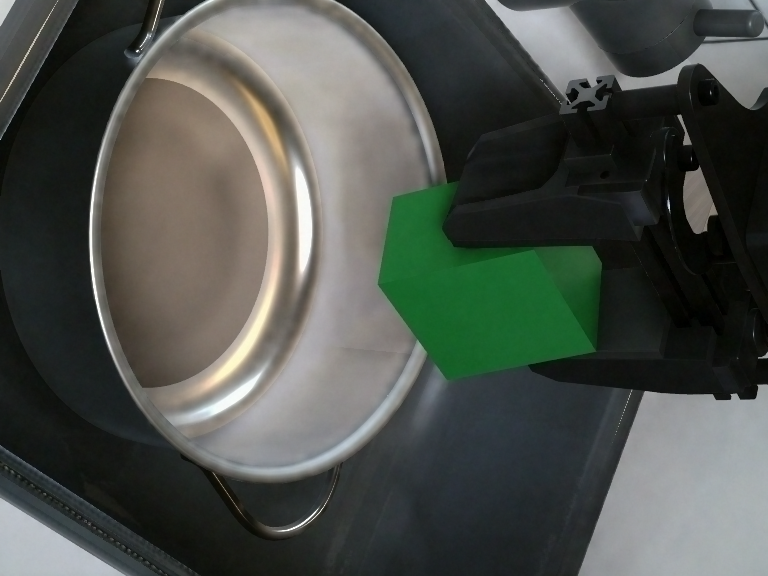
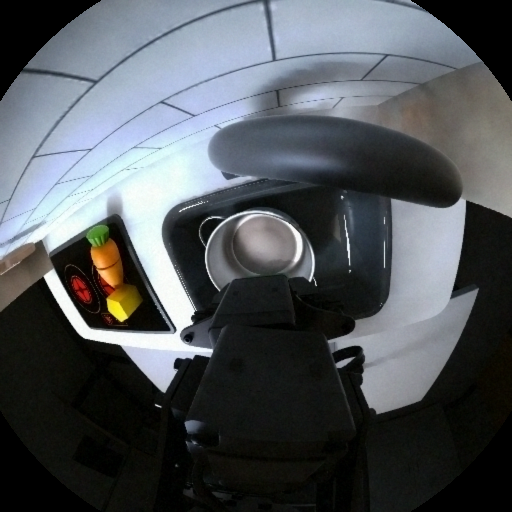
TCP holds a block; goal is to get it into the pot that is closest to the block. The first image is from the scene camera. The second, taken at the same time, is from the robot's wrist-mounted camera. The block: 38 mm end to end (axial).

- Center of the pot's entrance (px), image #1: [290, 235]
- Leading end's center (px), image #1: [420, 289]
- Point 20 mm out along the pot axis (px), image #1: [349, 236]
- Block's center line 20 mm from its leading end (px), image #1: [498, 272]
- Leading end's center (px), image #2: [268, 288]
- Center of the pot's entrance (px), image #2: [258, 266]
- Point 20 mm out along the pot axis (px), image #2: [255, 275]
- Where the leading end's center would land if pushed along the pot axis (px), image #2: [271, 269]
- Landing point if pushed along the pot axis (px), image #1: [310, 284]
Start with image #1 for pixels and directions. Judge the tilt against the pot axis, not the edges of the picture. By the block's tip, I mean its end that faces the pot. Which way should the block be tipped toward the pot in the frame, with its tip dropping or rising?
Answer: rising
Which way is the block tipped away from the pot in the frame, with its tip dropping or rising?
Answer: dropping
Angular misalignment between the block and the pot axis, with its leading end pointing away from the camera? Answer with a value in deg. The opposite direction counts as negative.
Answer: -17.0
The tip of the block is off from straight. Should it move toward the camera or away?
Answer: away
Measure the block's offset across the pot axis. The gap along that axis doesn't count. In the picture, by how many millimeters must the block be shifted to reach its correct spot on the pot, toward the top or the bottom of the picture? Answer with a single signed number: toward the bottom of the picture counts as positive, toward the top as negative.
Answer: -12.0 mm
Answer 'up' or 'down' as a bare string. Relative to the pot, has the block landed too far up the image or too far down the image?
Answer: down
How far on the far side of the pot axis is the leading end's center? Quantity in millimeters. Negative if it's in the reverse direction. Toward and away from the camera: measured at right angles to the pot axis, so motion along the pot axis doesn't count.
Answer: +7.5
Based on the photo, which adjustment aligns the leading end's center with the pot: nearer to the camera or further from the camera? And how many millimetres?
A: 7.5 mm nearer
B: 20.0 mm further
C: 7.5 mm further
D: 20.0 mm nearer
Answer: A
